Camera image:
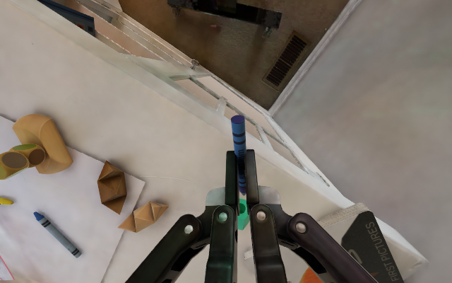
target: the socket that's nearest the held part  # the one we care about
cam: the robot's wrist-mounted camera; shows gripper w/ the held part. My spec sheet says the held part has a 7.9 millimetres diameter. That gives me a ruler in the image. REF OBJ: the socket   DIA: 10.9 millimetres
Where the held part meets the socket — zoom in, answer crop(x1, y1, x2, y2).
crop(170, 160, 270, 260)
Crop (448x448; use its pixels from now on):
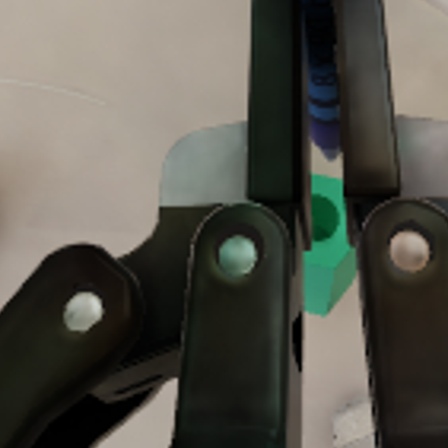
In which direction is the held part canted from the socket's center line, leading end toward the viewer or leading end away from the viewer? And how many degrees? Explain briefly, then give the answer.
If it were straight, the held part would be seen about 23° from end-on
It's seen about 28° from end-on
Its tail end leans 28 - 23 = 5° away from the viewer, so its leading end points toward the viewer
So: 5° toward
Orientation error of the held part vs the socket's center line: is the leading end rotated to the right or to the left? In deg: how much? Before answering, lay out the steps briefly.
Leading end at (331, 156)
30 mm back along its center line: (324, 70)
If it were straight, that would be at (340, 86)
The difference has a component of 17.8 px to the left
At about 5.86 px/mm, that's 17.8 / 5.86 = 3.0 mm
Its tail end leans asin(3.0 / 30) = 6° that way, so its leading end points to the right
So: 6° right
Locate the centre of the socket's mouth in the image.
(316, 217)
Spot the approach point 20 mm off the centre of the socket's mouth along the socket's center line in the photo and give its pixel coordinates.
(319, 186)
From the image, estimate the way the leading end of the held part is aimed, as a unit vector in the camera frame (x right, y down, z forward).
[0.11, 0.70, 0.71]
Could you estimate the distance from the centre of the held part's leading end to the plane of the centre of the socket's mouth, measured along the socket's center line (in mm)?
36.2
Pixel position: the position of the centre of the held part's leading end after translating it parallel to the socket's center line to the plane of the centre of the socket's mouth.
(323, 217)
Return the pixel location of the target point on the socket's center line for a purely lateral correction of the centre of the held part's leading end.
(322, 156)
